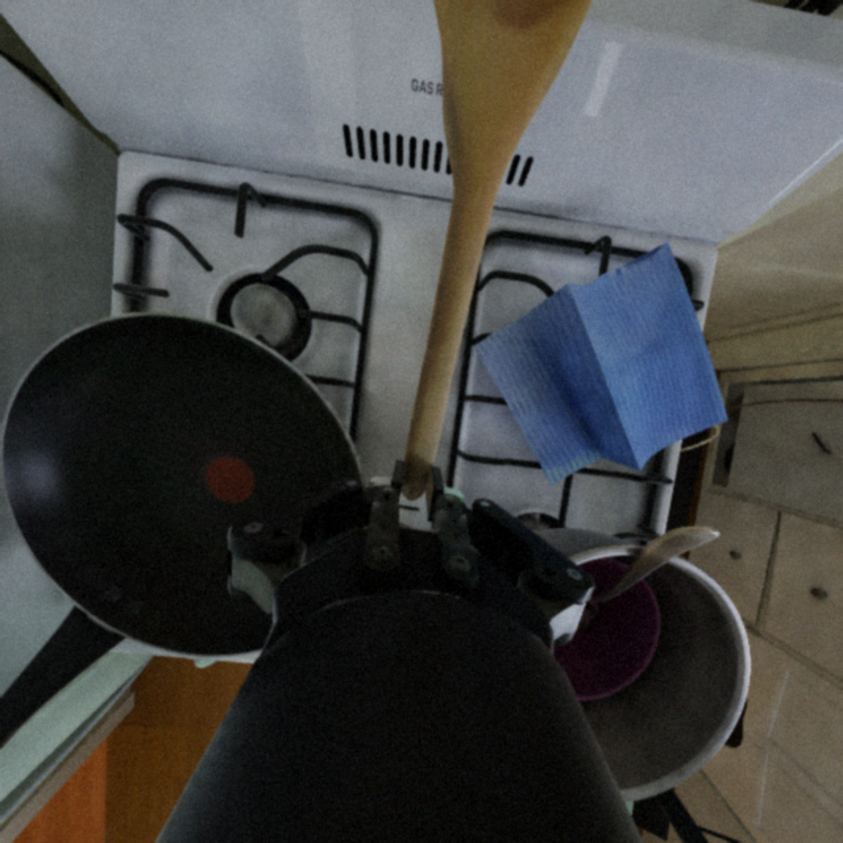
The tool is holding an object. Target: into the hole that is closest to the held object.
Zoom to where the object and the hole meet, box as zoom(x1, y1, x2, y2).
zoom(350, 400, 490, 540)
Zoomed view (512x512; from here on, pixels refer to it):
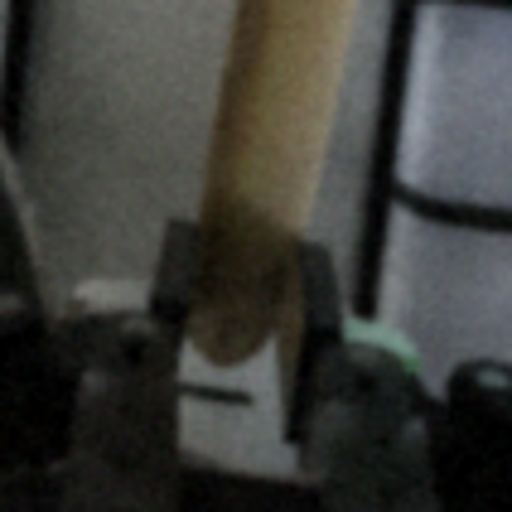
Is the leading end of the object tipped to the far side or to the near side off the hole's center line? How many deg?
21° to the far side
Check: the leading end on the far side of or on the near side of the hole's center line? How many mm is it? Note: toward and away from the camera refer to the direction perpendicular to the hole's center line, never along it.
Unclear from this view: probably between 4.0 mm to the near side and 7.0 mm to the far side. A closer look or another angle would help.
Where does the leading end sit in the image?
(222, 358)
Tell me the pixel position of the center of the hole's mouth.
(203, 392)
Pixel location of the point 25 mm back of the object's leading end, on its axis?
(242, 257)
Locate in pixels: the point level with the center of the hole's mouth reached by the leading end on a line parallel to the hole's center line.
(214, 398)
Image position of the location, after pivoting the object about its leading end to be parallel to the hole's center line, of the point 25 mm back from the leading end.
(245, 238)
